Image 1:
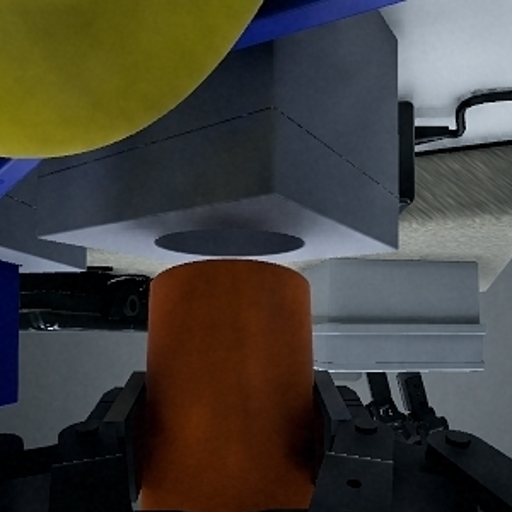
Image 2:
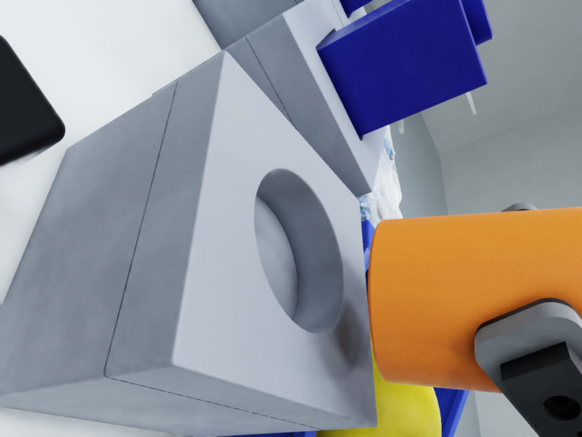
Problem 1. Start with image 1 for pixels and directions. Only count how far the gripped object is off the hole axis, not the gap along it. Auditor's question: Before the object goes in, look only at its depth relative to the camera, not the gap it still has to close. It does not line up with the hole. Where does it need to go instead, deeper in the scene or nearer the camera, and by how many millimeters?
Deeper in the scene, 23.3 mm
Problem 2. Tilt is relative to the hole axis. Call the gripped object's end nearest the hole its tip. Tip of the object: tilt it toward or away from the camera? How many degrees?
Toward, 14°
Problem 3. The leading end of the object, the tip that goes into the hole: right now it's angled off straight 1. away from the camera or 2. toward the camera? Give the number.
1
